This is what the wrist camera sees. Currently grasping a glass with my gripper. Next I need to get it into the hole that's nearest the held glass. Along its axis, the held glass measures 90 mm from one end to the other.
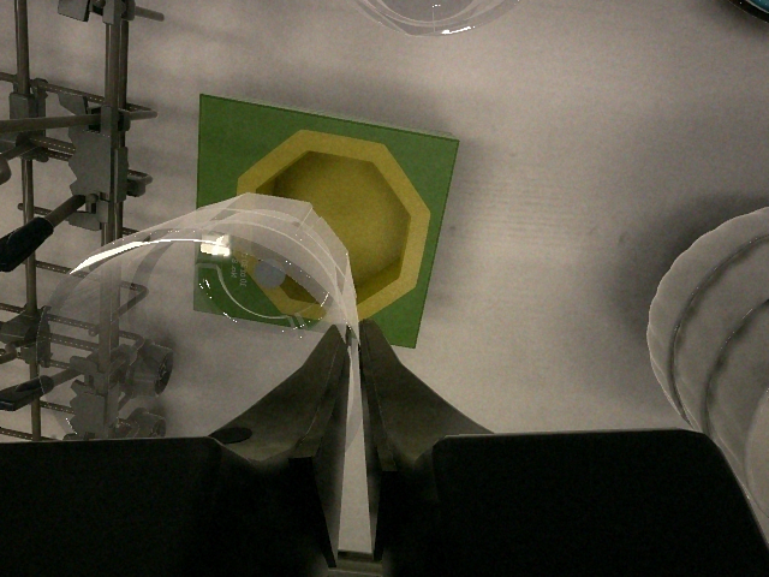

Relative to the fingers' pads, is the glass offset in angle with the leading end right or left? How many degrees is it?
2° right

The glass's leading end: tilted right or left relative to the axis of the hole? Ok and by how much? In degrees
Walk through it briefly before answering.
Leading end at (272, 268)
50 mm back along its center line: (243, 319)
If it were straight, that would be at (233, 316)
The difference has a component of 9.2 px right
At about 2.98 px/mm, that's 9.2 / 2.98 = 3.1 mm
Its tail end leans asin(3.1 / 50) = 4° that way, so its leading end points left
Answer: 4° left

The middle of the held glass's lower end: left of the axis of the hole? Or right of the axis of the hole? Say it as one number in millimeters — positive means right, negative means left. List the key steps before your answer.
Leading end at (272, 268), hole at (329, 234)
Gap along the axis ≈ 16.6 mm
Pushed straight in, it lands at (282, 256)
Its miss has a component of 48.7 px left
Scale that way ≈ 2.2 px/mm
Offset = 48.7 / 2.2 = 22.1 mm
Answer: -22.1

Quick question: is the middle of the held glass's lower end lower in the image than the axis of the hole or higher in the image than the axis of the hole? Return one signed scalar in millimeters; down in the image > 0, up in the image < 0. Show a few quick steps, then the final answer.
Leading end at (272, 268), hole at (329, 234)
Gap along the axis ≈ 16.6 mm
Pushed straight in, it lands at (282, 256)
Its miss has a component of 23.0 px down in the image
Scale that way ≈ 2.15 px/mm
Offset = 23.0 / 2.15 = 10.7 mm
Answer: 10.7
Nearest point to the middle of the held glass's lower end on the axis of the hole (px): (323, 244)
